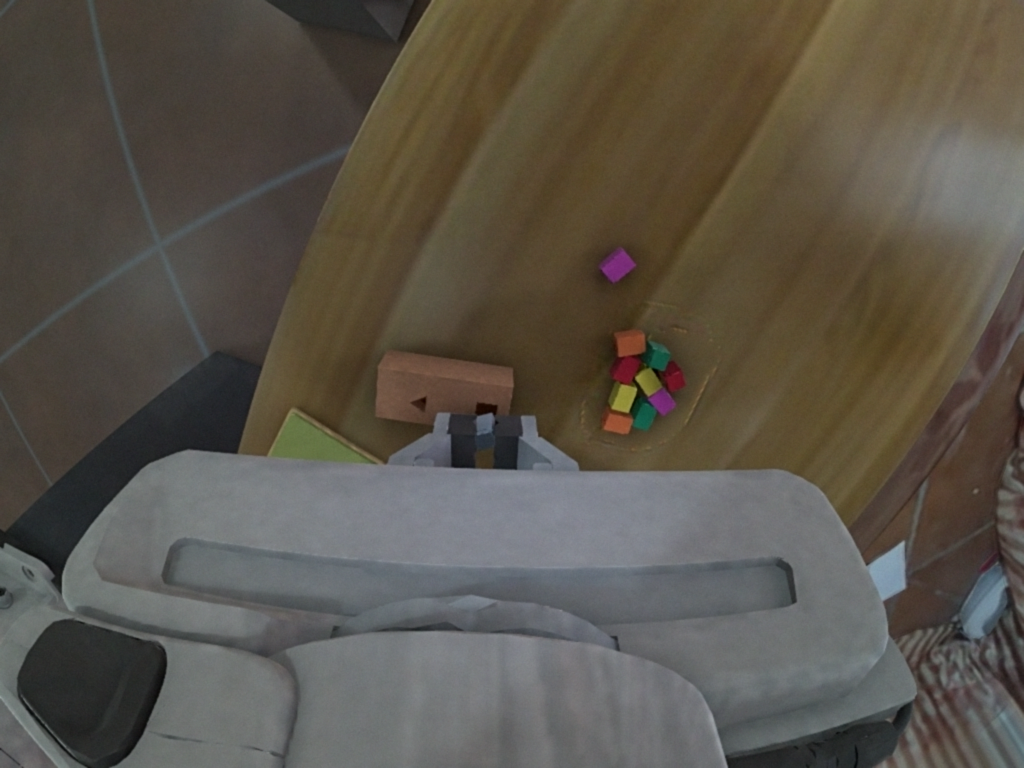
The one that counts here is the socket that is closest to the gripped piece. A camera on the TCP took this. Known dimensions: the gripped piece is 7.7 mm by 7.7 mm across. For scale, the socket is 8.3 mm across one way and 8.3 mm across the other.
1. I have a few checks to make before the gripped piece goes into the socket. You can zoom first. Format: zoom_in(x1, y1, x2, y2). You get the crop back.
zoom_in(430, 360, 530, 460)
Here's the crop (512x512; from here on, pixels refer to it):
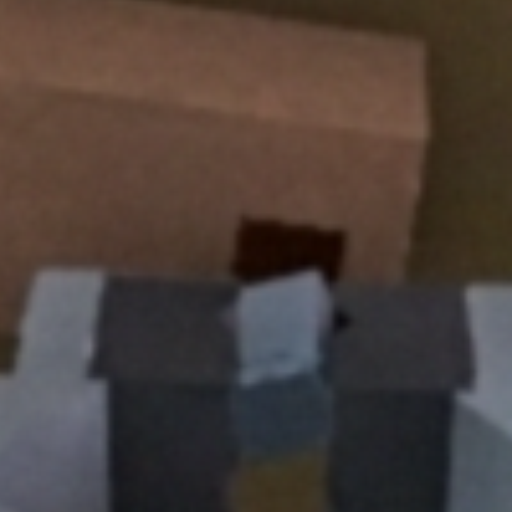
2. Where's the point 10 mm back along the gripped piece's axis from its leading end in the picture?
[280, 405]
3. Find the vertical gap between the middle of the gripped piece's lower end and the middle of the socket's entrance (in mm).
3.0 mm
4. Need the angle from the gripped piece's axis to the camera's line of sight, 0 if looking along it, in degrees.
36°
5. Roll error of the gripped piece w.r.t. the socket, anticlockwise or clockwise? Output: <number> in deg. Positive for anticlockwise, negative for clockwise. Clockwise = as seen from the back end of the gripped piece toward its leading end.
26
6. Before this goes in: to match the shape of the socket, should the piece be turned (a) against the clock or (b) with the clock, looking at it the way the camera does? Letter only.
b
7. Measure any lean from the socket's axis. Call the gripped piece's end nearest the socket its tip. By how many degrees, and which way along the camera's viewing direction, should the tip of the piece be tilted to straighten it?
8° away from the camera
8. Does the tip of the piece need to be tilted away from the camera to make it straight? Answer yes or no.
yes
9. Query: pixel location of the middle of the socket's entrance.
[288, 275]
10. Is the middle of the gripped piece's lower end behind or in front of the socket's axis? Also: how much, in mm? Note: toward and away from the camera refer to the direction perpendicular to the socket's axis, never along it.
behind, 2.3 mm
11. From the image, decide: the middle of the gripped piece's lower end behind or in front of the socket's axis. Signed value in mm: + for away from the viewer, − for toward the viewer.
2.3
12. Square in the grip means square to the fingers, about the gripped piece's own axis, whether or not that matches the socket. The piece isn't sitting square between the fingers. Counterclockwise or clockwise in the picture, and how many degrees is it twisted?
Counterclockwise, 19°
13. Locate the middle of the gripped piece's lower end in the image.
[285, 321]
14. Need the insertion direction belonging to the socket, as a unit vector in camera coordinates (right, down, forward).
[-0.02, -0.40, 0.92]
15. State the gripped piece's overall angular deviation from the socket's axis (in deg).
8°
